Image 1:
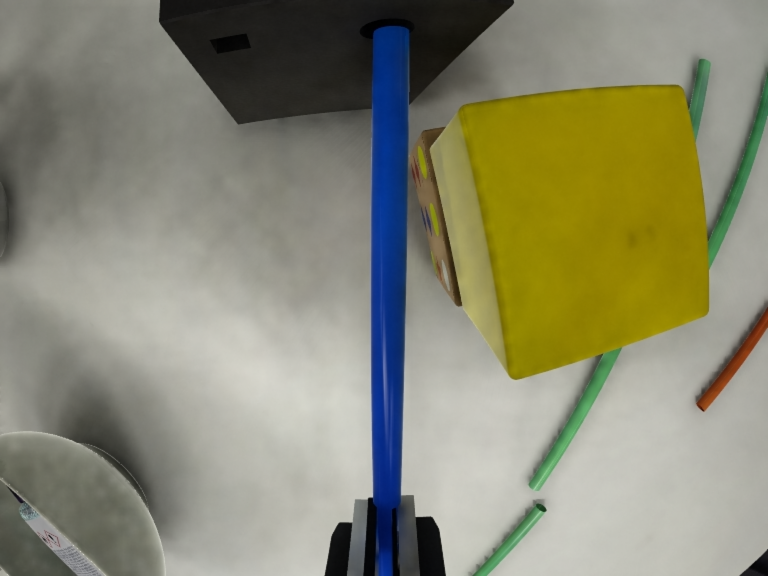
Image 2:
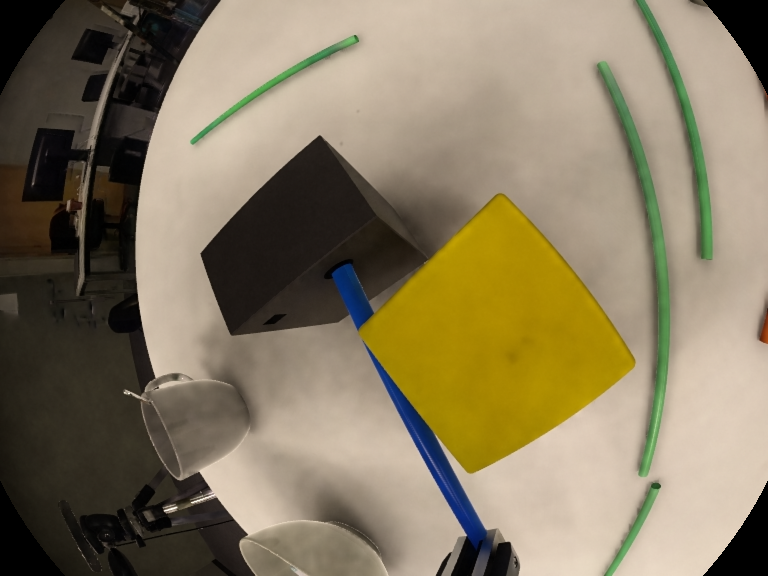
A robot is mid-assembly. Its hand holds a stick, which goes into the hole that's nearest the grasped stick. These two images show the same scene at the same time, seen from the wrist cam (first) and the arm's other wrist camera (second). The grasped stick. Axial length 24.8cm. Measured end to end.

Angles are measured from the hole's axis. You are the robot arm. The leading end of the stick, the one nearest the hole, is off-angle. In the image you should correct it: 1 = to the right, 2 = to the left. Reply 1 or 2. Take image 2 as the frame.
2
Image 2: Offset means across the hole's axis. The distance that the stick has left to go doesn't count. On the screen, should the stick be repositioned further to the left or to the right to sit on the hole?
It should be repositioned further to the left.
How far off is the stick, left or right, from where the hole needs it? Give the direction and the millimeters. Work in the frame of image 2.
0.8 mm right
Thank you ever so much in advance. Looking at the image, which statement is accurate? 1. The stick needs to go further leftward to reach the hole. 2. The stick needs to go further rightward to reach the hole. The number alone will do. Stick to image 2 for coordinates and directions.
1
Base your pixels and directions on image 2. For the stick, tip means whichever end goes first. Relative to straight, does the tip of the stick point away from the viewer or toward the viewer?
toward
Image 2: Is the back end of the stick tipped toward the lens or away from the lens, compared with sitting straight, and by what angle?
Away from the lens, 4°
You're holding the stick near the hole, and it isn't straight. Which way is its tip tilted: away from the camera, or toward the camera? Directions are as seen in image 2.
toward
